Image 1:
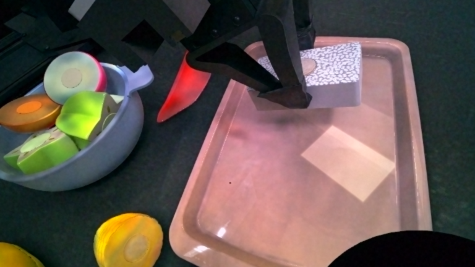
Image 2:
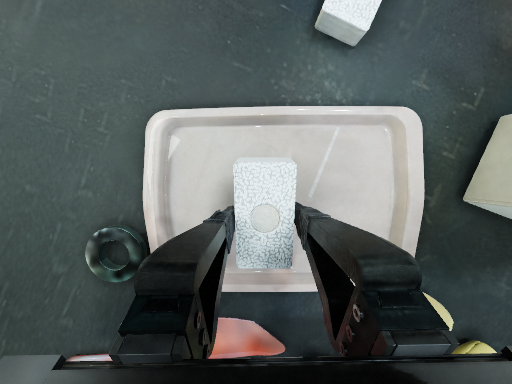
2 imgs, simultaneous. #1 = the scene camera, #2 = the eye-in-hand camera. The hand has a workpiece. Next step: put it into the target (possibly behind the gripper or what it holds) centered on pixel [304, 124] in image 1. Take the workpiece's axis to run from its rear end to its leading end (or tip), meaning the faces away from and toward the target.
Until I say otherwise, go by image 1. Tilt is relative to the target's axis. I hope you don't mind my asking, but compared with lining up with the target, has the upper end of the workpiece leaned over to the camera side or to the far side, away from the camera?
Far side
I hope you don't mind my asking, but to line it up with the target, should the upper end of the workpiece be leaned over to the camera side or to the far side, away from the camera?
Camera side
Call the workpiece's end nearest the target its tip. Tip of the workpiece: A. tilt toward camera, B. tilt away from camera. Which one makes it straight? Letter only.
B
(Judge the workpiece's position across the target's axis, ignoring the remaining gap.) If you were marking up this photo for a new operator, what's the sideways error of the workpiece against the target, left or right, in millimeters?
Right, 3 mm
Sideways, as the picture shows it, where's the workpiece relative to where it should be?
Too far right
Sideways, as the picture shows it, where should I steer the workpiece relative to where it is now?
Further left
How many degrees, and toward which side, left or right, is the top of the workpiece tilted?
10 degrees, left
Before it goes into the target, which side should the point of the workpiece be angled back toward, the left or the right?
It should be angled back toward the left.
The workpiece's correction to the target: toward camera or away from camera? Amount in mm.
Toward camera, 13 mm.
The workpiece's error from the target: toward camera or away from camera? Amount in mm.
Away from camera, 13 mm.
